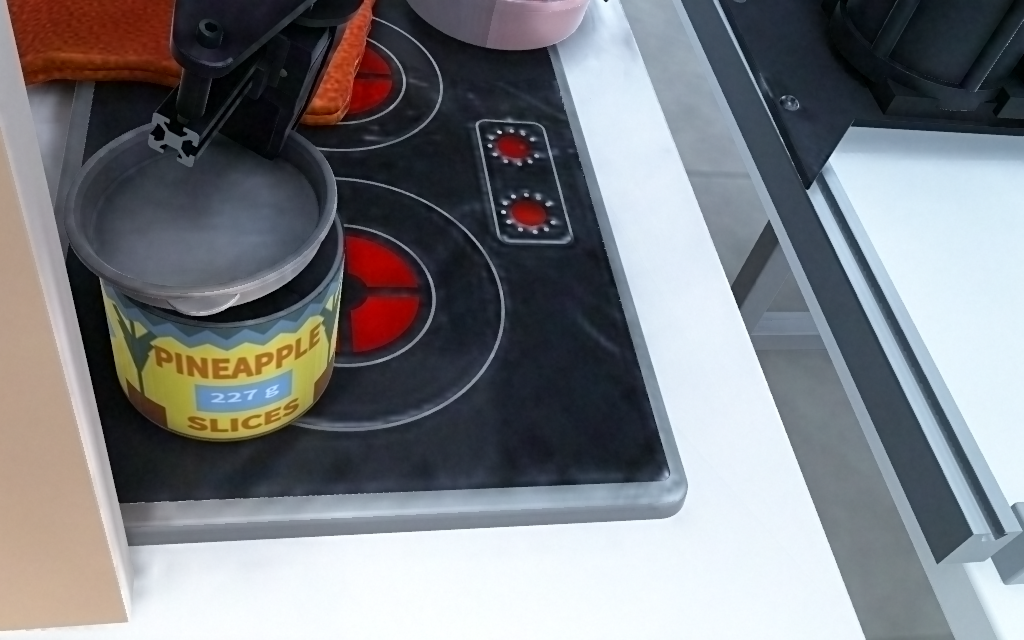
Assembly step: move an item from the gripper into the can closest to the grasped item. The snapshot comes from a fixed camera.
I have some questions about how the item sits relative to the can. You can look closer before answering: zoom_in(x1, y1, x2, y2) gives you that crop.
zoom_in(50, 50, 470, 470)
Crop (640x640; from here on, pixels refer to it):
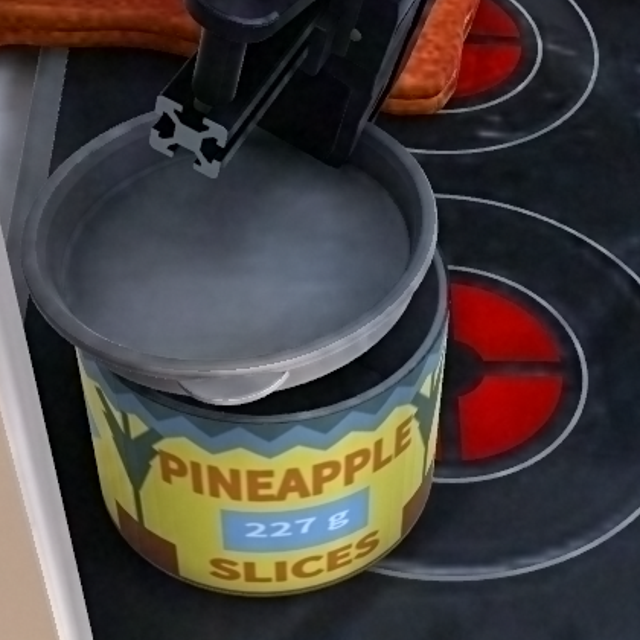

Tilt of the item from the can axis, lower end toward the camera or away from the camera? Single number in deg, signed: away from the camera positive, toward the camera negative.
-2

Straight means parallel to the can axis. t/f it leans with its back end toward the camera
false

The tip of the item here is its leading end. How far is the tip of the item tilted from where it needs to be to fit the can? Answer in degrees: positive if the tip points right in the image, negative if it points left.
+7°

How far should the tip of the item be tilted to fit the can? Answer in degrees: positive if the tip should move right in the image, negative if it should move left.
-7°

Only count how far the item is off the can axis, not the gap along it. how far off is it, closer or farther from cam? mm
closer, 3.2 mm

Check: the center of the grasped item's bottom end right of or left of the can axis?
left

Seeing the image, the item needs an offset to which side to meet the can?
The right

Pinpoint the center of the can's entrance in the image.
[265, 280]

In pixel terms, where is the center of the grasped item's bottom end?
[242, 264]

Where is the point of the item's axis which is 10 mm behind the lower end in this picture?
[233, 220]

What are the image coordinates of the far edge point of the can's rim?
[259, 163]

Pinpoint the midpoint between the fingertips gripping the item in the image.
[295, 123]

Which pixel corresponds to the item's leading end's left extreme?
[57, 282]

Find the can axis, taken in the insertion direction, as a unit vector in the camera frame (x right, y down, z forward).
[-0.20, 0.63, 0.75]

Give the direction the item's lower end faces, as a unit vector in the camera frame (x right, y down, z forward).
[-0.08, 0.64, 0.77]

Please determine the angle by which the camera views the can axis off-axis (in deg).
44°

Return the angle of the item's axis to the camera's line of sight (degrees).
46°

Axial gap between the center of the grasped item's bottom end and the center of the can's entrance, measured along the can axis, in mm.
7.2 mm

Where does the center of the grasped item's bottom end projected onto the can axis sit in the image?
[264, 251]

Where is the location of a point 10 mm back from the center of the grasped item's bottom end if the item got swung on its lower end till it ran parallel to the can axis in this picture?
[240, 221]

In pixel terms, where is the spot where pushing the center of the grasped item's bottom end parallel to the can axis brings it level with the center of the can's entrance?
[244, 294]

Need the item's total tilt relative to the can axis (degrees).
7°
